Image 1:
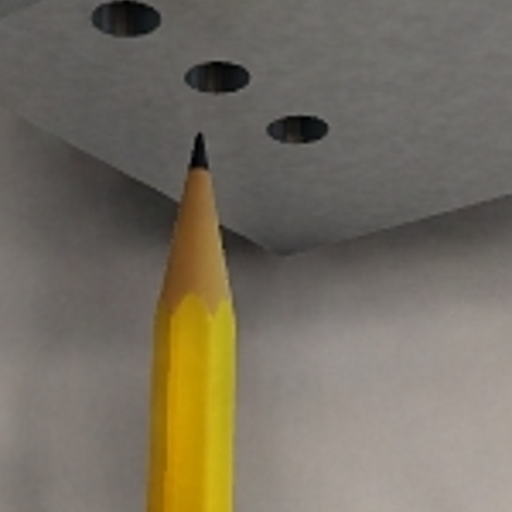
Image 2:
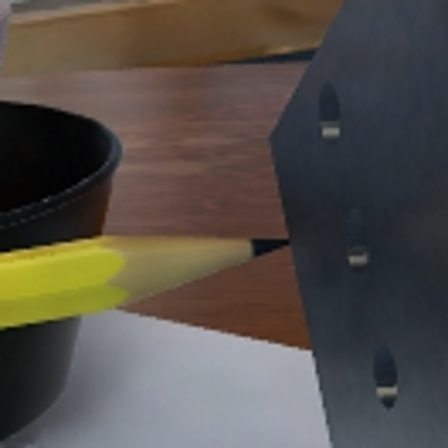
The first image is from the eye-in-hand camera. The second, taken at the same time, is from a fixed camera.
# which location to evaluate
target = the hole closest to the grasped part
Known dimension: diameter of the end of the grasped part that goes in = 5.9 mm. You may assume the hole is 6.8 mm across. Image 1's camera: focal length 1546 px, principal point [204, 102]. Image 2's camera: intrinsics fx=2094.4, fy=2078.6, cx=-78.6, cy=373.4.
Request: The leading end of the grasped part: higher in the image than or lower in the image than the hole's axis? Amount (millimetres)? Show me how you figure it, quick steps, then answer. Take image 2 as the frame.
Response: Leading end at [291, 241], hole at [356, 242]
Gap along the axis ≈ 6.3 mm
Pushed straight in, it lands at [351, 235]
Its miss has a component of 7.1 px up in the image
Scale that way ≈ 9.71 px/mm
Offset = 7.1 / 9.71 = 0.7 mm
Answer: Higher, 0.7 mm
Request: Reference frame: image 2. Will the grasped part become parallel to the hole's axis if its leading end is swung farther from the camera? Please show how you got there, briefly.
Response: If it were straight, the grasped part would be seen about 74° from end-on
It's seen about 76° from end-on
Its tail end leans 76 - 74 = 2° farther from the camera, so its leading end points closer to the camera
Answer: Yes
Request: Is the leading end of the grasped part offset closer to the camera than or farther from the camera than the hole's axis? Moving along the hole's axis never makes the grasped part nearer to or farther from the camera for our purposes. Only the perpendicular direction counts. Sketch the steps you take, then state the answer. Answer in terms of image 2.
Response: Image 2: leading end at [291, 241], hole at [356, 242]
Image 1: leading end at [199, 131], hole at [217, 78]
Let g be the gap along the axis, d the offset away from image 2's camera, and s the offset downward in image 2
s ≈ -0.7 mm
In image 2 it looks 6.5 mm out along the axis: 0.95 g + 0.31 d = 6.5
In image 1 it looks -1.8 mm across the axis (right is positive): -0.95 d + 0.3 s = -1.8
Solving: g = 6.3 mm, d = 1.7 mm
Answer: Farther
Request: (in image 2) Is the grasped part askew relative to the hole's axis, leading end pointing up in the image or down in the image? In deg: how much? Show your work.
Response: Leading end at [291, 241]
20 mm back along its center line: [100, 273]
If it were straight, that would be at [100, 261]
The difference has a component of 12.6 px down in the image
At about 9.78 px/mm, that's 12.6 / 9.78 = 1.3 mm
Its tail end leans asin(1.3 / 20) = 4° that way, so its leading end points up in the image
Answer: Up, 4°
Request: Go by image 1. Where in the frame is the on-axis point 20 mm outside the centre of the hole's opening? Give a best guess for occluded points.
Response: [216, 259]
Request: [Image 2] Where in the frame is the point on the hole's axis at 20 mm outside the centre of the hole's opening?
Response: [165, 261]
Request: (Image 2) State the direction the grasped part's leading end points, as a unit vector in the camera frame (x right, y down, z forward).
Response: [0.98, -0.17, 0.06]
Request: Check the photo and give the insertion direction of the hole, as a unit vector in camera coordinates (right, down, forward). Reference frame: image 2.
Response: [0.99, -0.11, 0.11]
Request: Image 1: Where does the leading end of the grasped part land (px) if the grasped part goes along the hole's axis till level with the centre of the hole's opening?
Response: [200, 76]
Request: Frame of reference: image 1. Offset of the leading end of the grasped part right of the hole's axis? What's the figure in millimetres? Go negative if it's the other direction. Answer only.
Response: -1.8
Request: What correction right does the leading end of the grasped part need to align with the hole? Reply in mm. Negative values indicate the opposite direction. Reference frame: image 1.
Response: 1.8
